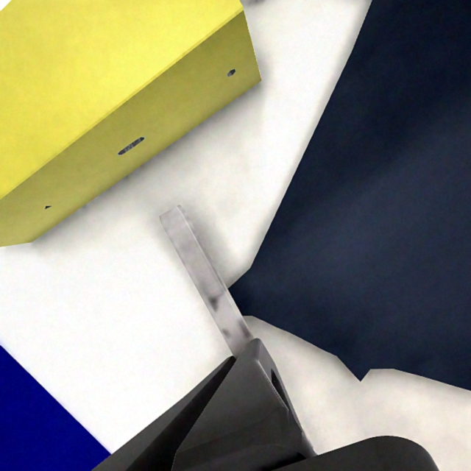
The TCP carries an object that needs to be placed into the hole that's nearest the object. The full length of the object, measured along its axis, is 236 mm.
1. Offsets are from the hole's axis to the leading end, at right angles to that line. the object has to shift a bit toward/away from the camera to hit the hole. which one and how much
away, 3.1 mm

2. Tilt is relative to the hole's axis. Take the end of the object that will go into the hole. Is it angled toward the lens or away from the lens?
Toward the lens

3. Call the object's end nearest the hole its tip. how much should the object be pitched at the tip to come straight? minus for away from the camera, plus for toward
-3.1°
